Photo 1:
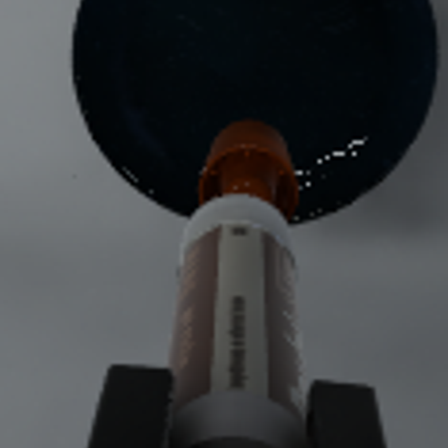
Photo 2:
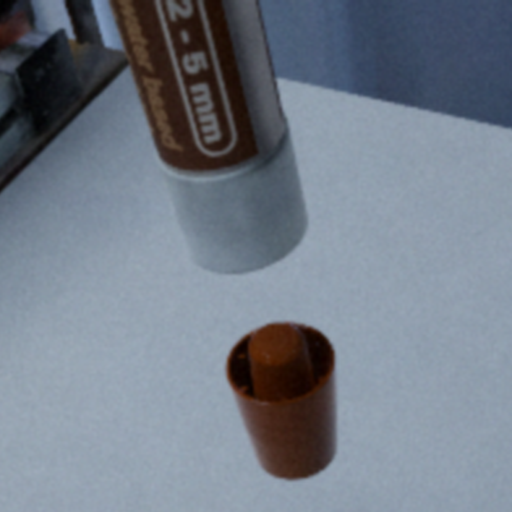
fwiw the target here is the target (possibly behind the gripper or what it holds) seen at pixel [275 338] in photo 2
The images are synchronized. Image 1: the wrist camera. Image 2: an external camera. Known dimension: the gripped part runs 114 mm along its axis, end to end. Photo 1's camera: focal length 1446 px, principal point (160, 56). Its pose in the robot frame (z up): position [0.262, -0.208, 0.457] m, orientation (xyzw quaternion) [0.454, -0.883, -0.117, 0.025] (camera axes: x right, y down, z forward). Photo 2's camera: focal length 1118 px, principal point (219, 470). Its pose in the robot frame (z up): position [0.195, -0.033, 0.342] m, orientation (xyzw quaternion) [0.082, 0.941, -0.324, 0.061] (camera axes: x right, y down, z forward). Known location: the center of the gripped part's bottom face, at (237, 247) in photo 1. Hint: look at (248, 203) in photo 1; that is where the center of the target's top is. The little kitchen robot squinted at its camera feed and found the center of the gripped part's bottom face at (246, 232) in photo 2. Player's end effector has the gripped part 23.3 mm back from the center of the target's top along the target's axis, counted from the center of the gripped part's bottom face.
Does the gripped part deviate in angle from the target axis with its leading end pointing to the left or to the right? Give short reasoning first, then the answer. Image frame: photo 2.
Leading end at (246, 232)
30 mm back along its center line: (195, 40)
If it were straight, that would be at (209, 42)
The difference has a component of 13.8 px to the left
At about 8.25 px/mm, that's 13.8 / 8.25 = 1.7 mm
Its rear end leans asin(1.7 / 30) = 3° that way, so its leading end points to the right
=> Right
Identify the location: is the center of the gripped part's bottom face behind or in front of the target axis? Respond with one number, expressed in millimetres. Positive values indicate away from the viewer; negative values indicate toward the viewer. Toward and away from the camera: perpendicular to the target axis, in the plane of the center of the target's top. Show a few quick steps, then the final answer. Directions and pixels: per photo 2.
Photo 2: leading end at (246, 232), target at (275, 338)
Photo 1: leading end at (237, 247), target at (248, 203)
Let g be the gap along the axis, d the offset away from photo 2's camera, and s the offset to the right in photo 2
s ≈ -1.3 mm
In photo 2 it looks 15.5 mm out along the axis: 0.7 g + 0.71 d = 15.5
In photo 1 it looks 7.2 mm out along the axis: 0.33 g - 0.54 d + 0.77 s = 7.2
Solving: g = 23.2 mm, d = -1.0 mm
=> -1.0
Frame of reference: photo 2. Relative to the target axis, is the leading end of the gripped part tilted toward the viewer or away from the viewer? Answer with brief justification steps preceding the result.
If it were straight, the gripped part would be seen about 50° from end-on
It's seen about 53° from end-on
Its rear end leans 53 - 50 = 3° away from the viewer, so its leading end points toward the viewer
=> Toward
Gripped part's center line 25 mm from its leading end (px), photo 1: (236, 297)
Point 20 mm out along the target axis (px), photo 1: (247, 242)
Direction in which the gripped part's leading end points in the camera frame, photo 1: [0.06, -0.16, 0.99]
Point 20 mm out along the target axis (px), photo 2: (257, 243)
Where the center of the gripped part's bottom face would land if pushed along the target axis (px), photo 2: (268, 344)
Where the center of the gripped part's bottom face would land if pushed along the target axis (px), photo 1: (238, 200)
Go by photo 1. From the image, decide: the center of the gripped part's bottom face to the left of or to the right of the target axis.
Left
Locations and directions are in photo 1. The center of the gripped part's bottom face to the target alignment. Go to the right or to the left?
Right
